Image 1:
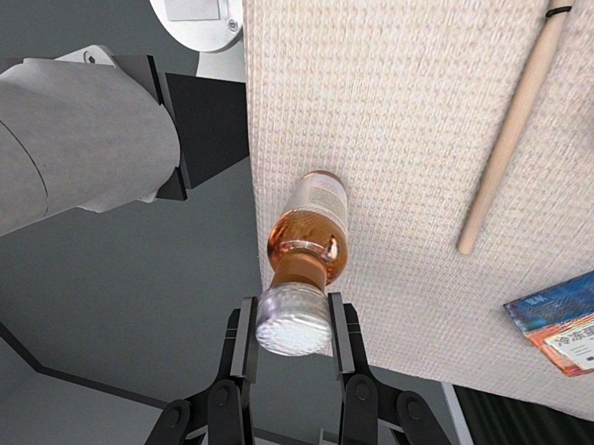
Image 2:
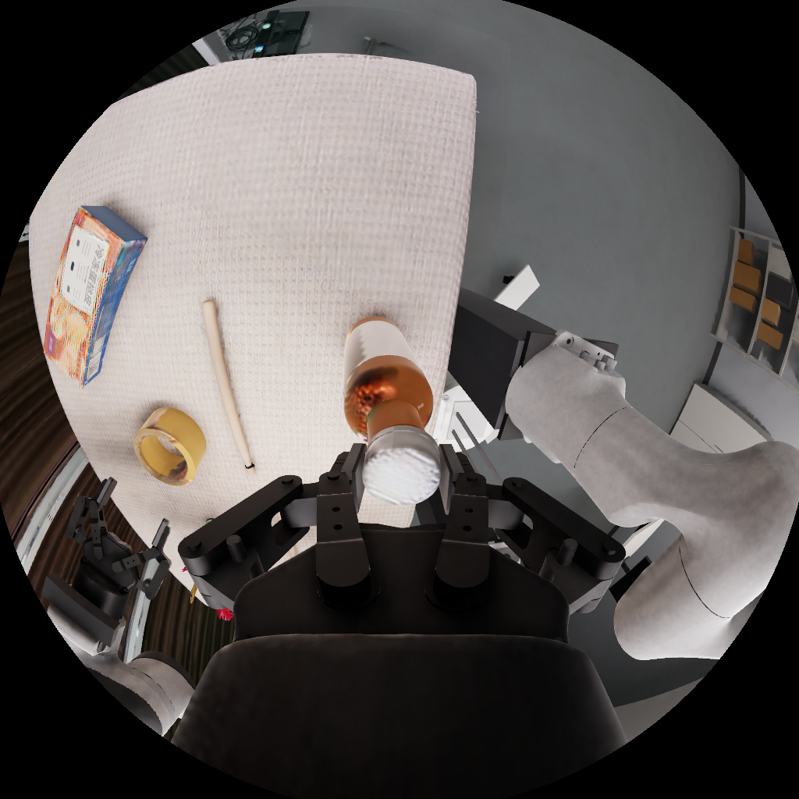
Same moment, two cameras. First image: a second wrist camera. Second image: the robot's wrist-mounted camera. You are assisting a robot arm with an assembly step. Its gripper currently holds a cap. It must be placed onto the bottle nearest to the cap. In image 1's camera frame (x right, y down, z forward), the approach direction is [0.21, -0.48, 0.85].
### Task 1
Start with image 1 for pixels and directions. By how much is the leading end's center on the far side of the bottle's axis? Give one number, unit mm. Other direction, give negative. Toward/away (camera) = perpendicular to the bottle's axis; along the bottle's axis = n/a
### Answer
0.0
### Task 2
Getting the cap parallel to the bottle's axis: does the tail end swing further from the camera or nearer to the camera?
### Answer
nearer
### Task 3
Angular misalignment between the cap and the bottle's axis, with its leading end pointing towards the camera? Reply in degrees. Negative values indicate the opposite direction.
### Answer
2
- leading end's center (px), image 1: [293, 305]
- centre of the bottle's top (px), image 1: [296, 295]
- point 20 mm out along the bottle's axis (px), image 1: [288, 323]
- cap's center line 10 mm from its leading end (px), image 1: [293, 321]
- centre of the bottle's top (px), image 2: [399, 448]
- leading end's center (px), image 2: [402, 457]
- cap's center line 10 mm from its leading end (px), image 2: [402, 468]
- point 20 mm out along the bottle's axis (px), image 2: [407, 472]
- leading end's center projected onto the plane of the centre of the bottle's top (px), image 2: [399, 448]
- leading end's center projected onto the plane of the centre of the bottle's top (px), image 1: [296, 295]
